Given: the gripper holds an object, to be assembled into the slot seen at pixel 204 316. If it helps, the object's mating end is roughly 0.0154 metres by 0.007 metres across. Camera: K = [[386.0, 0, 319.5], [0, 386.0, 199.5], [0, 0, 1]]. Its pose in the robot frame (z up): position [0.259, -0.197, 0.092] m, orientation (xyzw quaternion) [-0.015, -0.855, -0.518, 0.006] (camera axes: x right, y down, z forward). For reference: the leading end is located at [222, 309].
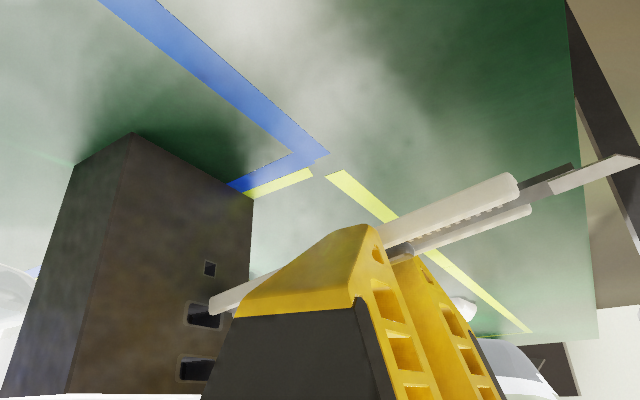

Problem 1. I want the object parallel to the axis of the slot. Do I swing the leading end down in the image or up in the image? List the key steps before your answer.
Leading end at [222, 309]
50 mm back along its center line: [319, 271]
If it were straight, that would be at [328, 289]
The difference has a component of 18.4 px up in the image
At about 3.03 px/mm, that's 18.4 / 3.03 = 6.1 mm
Its rear end leans asin(6.1 / 50) = 7° that way, so its leading end points down in the image
Final answer: up
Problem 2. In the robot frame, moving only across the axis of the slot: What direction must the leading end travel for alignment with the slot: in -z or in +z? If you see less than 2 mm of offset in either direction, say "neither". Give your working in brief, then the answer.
Move down in the image ≈ 1.2 mm, along [-0.15, 0.24, 0.96]
Move away from the camera ≈ -7.8 mm, along [-0.51, 0.81, -0.29]
z: 1.2 × 0.96 + -7.8 × -0.29 = 3.4 mm
Final answer: +z
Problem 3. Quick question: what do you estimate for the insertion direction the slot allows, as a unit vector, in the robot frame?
[0.84, 0.54, 0.00]
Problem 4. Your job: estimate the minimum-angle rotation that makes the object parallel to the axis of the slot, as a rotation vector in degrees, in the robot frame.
[-3, 5, -5]
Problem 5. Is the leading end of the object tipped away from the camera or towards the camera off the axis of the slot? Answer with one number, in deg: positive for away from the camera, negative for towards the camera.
3
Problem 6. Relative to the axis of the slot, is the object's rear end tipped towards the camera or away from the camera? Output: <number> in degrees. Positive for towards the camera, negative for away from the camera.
3
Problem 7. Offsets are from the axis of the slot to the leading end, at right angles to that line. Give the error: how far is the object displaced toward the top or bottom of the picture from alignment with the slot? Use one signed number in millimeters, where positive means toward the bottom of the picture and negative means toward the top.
-1.2 mm
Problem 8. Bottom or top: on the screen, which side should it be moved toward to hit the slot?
bottom
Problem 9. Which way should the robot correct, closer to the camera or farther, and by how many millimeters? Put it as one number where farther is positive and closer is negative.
-7.8 mm
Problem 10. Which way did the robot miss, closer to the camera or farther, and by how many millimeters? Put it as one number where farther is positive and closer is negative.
+7.8 mm
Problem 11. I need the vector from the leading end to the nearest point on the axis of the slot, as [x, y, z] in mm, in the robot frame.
[3.8, -6.0, 3.4]
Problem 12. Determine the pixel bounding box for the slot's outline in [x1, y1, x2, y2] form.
[186, 302, 221, 329]
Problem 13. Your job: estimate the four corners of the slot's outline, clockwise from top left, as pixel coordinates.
[189, 302], [221, 309], [219, 329], [186, 323]
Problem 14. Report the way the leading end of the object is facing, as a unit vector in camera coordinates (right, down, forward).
[-0.77, 0.39, 0.50]
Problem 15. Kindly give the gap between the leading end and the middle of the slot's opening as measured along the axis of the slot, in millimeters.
2.1 mm
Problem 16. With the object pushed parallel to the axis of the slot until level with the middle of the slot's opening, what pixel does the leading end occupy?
[219, 310]
